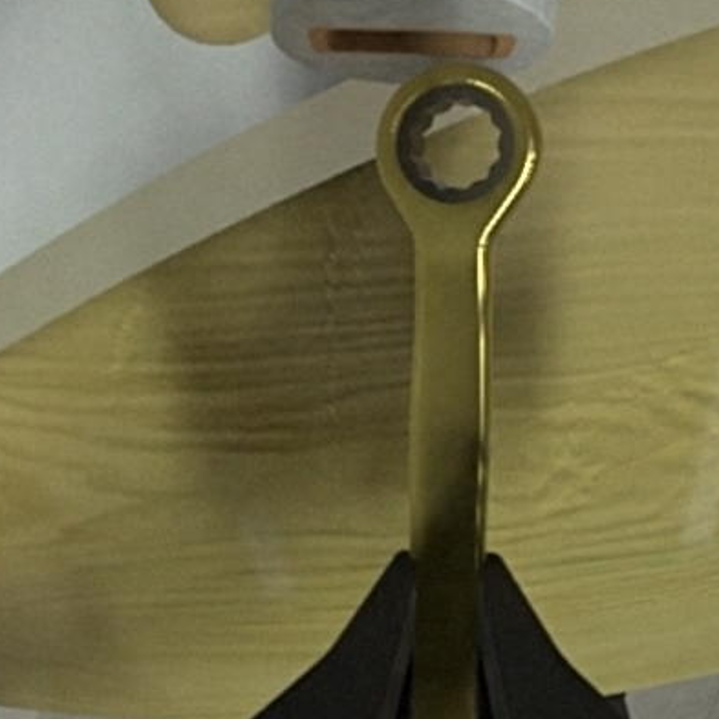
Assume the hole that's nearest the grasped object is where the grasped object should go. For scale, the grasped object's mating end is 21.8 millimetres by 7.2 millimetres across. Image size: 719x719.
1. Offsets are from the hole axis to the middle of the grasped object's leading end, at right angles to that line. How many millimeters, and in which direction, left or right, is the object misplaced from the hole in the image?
6.9 mm, right
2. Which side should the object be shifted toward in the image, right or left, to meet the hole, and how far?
Left, 6.9 mm
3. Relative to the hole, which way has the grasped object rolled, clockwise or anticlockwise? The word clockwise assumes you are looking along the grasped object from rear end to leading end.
Anticlockwise
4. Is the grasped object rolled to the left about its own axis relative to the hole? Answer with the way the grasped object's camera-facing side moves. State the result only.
Yes
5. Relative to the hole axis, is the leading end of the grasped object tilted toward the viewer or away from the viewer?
Toward
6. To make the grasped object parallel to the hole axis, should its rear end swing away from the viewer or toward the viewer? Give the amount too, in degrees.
9° toward
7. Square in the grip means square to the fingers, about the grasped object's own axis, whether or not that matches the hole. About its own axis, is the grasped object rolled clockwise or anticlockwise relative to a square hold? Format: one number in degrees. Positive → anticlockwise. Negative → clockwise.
13
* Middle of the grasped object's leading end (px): (462, 64)
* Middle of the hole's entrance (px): (411, 42)
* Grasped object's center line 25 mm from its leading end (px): (455, 252)
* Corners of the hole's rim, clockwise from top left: (323, 29), (500, 36), (492, 57), (329, 51)
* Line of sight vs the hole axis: 68°
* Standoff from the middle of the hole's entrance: 3.0 mm
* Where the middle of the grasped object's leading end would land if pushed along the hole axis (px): (463, 43)
